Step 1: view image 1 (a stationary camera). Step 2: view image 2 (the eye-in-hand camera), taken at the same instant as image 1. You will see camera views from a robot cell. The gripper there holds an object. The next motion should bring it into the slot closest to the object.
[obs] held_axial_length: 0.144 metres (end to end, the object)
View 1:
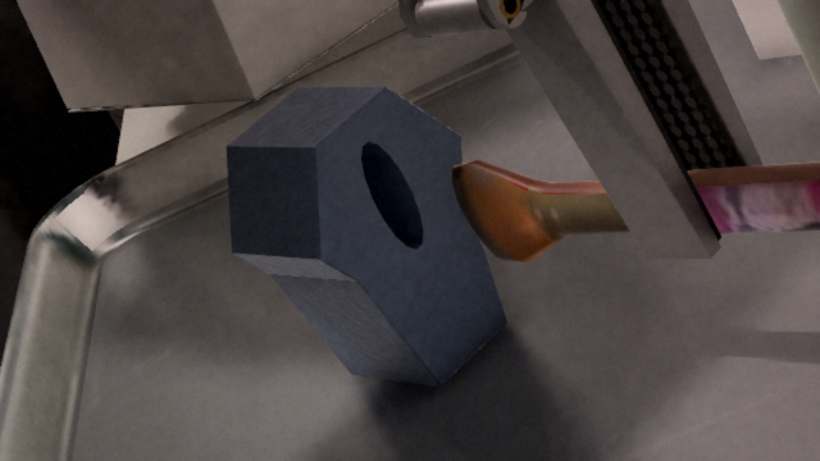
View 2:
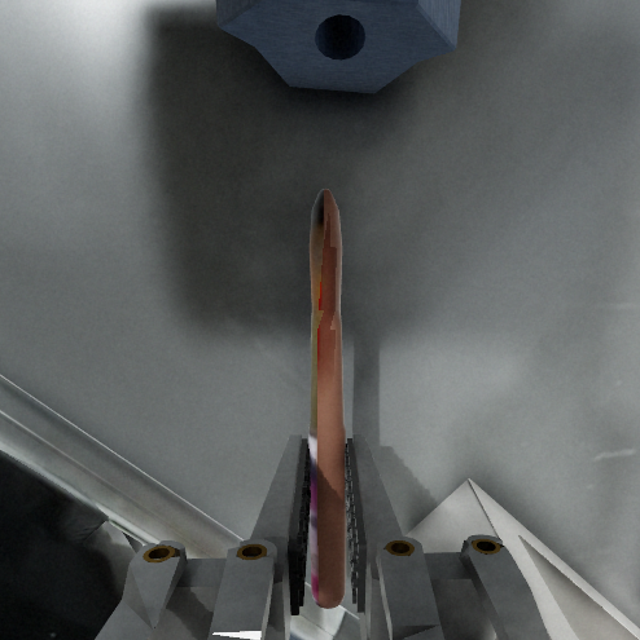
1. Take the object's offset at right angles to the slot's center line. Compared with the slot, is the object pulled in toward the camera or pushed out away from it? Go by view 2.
Pushed out
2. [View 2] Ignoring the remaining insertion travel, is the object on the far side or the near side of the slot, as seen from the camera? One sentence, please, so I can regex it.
It is on the far side.
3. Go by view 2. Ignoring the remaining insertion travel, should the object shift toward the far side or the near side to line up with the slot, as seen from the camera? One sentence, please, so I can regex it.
It should shift toward the near side.
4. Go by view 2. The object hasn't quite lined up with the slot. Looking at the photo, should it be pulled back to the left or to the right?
It should be pulled back to the right.
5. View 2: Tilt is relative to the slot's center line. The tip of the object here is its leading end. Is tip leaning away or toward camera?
away
